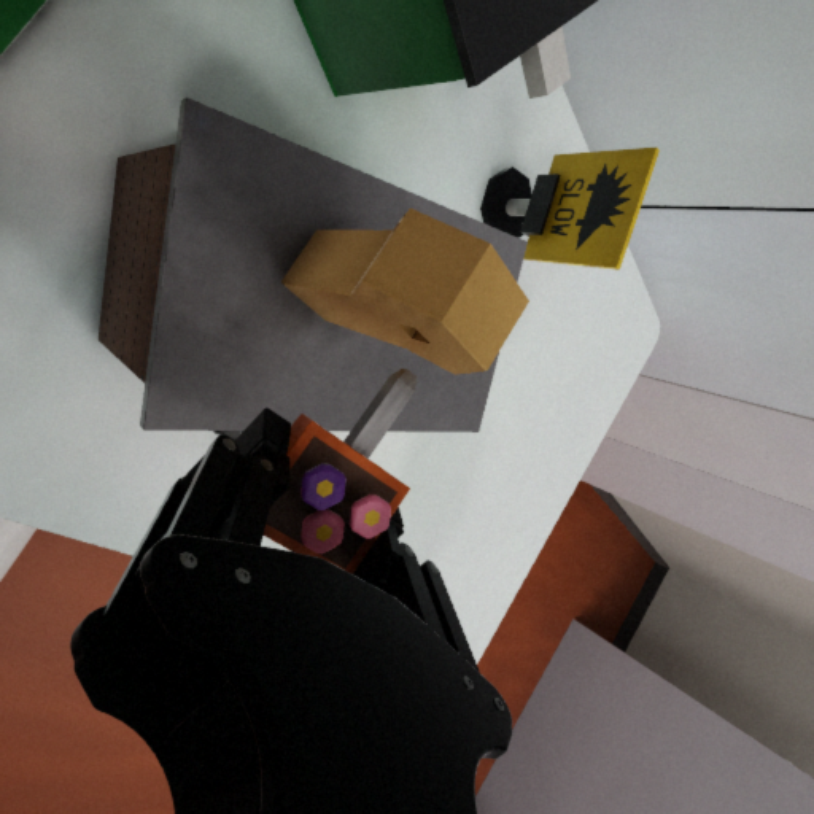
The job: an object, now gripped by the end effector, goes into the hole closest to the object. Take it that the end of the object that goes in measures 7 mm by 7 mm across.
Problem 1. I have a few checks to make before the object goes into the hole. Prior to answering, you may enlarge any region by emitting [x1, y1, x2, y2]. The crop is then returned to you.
[350, 280, 520, 450]
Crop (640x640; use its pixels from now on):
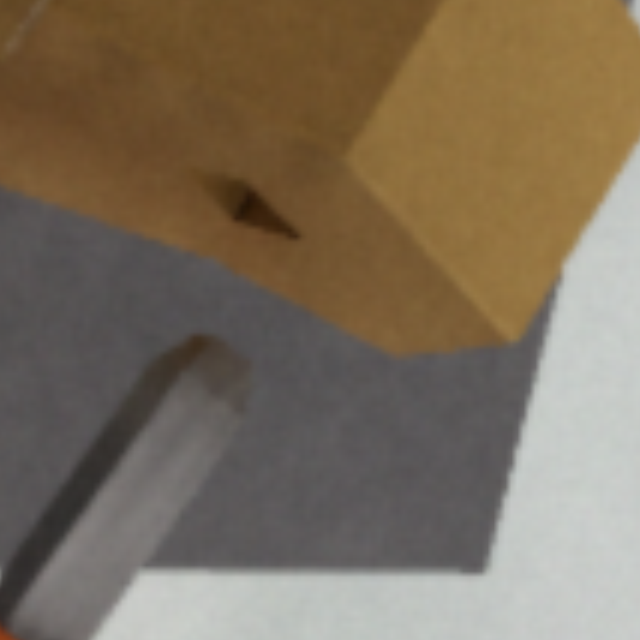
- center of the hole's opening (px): [240, 202]
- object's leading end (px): [226, 349]
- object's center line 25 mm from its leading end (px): [44, 609]
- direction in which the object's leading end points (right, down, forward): [0.57, -0.82, 0.12]
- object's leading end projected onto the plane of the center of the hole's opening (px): [293, 243]
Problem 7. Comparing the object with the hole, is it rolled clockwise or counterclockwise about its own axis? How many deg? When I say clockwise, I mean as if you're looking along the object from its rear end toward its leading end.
Can't tell exactly from this view: probably between 5° counterclockwise and 37° counterclockwise. I'd look again from closer, or from another side.
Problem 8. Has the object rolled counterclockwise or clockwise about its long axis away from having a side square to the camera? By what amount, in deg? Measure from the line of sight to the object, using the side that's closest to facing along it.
Unclear from this view: somewhere between 32° clockwise and 0°. I'd look again from closer, or from another side.
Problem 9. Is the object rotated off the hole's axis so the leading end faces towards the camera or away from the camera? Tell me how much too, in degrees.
towards, 1°
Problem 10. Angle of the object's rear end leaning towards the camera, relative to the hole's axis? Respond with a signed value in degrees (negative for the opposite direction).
-1
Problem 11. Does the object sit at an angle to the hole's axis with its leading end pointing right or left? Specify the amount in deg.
right, 3°
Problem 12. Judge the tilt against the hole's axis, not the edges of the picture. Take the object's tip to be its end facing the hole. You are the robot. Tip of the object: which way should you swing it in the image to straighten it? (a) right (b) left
b
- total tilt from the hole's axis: 3°
